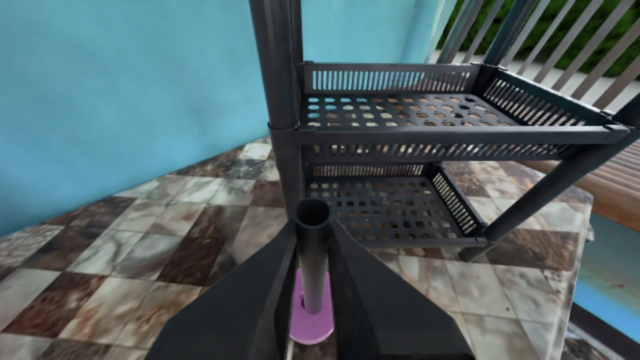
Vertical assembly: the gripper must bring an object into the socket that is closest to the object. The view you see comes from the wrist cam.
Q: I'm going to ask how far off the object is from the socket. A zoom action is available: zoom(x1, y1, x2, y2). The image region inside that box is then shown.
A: zoom(270, 250, 380, 360)
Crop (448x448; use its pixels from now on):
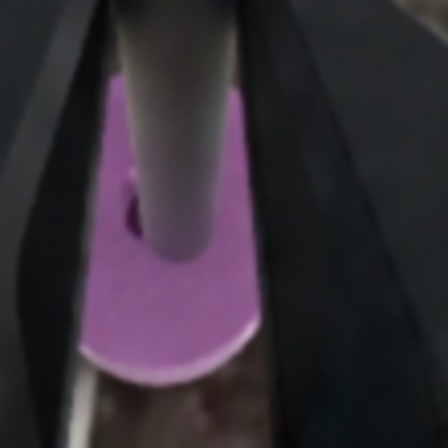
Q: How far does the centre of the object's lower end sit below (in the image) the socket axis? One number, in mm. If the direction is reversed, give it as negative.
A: 13
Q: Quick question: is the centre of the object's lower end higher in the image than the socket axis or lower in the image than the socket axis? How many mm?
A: lower, 13 mm
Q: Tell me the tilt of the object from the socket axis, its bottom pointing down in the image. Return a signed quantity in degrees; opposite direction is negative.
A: 1
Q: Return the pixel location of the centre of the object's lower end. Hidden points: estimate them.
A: (179, 219)
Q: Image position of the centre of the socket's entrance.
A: (160, 198)
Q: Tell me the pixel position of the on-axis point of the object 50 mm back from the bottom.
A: (178, 142)
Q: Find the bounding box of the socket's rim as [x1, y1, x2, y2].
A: [120, 154, 201, 246]
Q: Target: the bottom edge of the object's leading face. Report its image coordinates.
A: (178, 264)
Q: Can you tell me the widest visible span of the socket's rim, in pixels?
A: 92 px
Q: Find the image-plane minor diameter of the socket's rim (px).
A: 81 px
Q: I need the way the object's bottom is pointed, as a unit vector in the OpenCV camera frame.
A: [-0.02, 0.73, 0.69]
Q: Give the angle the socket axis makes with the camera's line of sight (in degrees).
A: 14°
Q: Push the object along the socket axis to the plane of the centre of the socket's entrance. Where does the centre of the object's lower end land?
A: (179, 253)
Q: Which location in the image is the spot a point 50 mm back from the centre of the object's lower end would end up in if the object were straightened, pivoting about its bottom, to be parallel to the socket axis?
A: (177, 147)
